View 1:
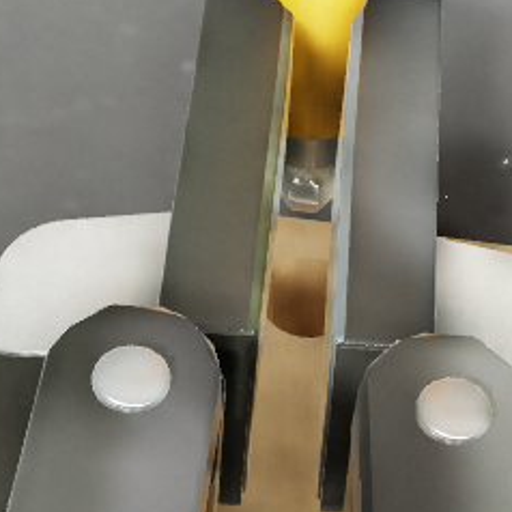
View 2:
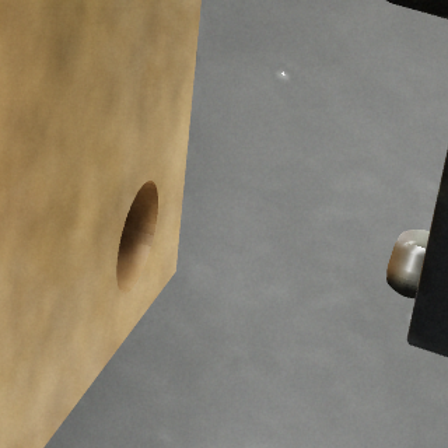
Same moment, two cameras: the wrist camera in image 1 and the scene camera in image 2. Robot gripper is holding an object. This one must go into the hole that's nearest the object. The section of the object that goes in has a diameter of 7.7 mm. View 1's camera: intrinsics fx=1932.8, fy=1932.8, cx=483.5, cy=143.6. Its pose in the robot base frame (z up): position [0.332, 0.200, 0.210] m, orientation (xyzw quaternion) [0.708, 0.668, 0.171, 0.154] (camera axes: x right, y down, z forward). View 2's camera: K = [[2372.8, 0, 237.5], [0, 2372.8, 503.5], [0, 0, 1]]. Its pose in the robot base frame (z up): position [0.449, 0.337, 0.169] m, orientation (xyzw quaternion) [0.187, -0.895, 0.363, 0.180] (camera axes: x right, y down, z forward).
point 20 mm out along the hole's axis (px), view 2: [369, 296]
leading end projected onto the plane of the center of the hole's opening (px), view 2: [142, 193]
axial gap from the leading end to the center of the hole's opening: 21.4 mm
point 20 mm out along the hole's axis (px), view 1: [315, 171]
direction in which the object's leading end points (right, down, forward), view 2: [-0.93, -0.31, 0.17]
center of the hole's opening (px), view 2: [137, 237]
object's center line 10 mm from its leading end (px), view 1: [311, 119]
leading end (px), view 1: [306, 196]
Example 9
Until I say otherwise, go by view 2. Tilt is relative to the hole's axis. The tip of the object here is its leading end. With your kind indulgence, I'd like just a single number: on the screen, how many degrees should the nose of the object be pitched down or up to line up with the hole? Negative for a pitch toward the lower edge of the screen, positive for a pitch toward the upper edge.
-3°
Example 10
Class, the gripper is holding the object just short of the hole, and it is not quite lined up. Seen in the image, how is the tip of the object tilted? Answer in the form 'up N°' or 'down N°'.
up 3°
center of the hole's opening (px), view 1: [309, 296]
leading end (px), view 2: [393, 256]
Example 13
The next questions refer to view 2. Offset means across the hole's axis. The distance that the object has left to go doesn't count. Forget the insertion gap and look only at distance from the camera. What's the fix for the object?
Move it away from the camera.
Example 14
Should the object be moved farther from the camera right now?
Yes
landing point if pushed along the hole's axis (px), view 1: [300, 329]
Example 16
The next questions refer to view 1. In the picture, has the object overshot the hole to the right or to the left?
It has overshot to the left.
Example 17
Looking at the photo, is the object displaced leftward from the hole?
Yes
